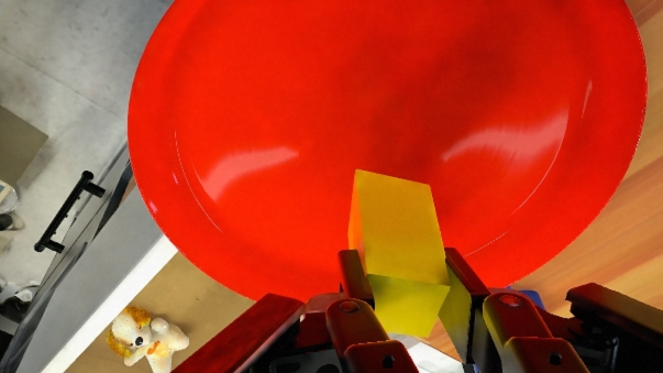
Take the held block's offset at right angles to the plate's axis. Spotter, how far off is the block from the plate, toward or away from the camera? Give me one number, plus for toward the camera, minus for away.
-9.9 mm
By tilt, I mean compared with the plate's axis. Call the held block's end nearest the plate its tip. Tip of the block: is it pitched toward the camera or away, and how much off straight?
Toward, 11°
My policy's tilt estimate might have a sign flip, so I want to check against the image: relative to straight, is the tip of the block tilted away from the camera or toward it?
The tip is tilted toward the camera.
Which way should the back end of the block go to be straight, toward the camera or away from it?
Toward the camera, by 11°.
